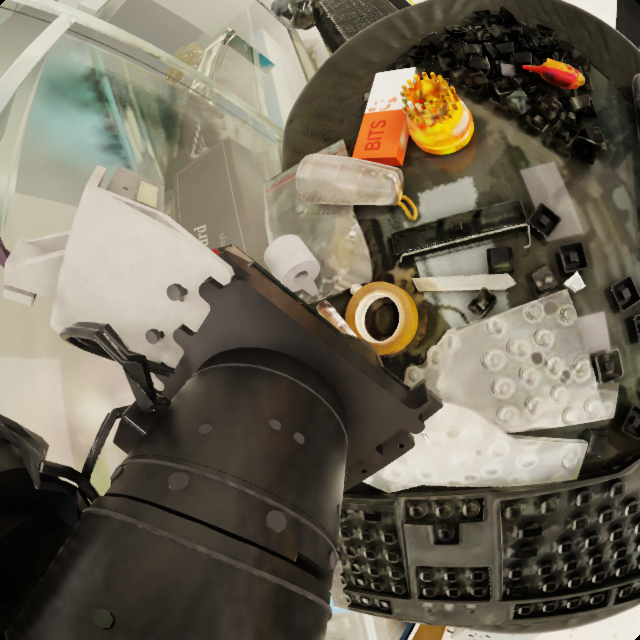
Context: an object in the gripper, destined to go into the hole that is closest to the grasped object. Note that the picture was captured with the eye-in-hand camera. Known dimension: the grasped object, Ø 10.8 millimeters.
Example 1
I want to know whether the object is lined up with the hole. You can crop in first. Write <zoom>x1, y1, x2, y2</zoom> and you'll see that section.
<zoom>260, 250, 360, 350</zoom>
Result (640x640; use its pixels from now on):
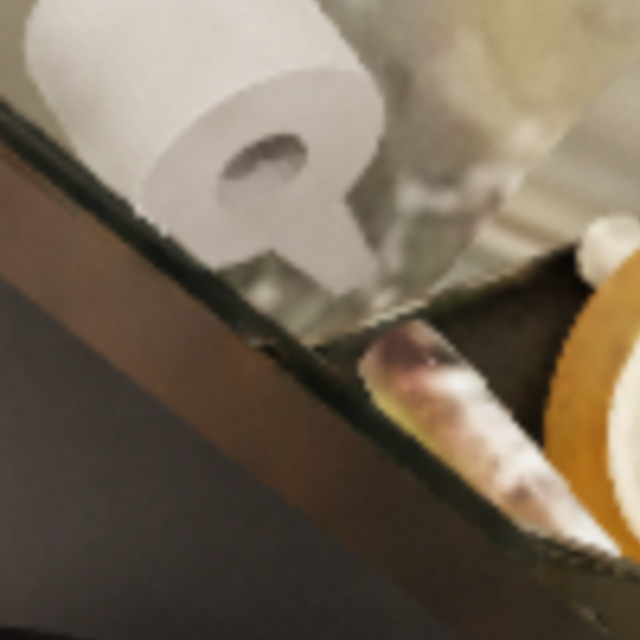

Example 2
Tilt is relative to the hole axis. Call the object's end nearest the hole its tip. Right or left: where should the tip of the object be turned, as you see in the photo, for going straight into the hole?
right

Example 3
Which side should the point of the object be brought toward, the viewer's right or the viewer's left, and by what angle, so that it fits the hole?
The viewer's right, 4°

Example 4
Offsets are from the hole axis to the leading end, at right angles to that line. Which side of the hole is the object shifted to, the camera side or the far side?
The far side, 7 mm.

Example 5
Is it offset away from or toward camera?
Away
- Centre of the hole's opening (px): (260, 171)
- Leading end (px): (393, 350)
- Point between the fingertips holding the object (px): (594, 617)
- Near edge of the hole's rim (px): (244, 147)
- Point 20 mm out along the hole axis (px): (348, 301)
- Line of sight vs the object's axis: 63°
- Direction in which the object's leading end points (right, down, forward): [-0.55, -0.72, 0.42]
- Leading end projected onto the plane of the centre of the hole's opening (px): (287, 194)
